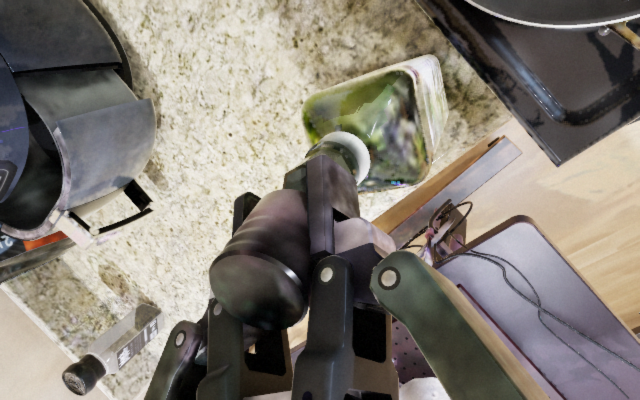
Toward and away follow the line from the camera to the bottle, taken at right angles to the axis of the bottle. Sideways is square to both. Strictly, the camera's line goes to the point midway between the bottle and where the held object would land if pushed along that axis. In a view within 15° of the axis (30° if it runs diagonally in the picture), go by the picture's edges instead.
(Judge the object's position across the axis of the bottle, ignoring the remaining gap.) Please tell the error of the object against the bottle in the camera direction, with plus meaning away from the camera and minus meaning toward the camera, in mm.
-6.4 mm
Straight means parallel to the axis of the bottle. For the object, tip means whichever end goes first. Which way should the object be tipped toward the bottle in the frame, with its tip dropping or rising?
dropping
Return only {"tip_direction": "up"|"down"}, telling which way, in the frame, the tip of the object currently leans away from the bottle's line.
{"tip_direction": "up"}
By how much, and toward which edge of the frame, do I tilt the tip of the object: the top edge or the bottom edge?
9.1° toward the bottom edge
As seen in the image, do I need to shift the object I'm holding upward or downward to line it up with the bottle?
upward
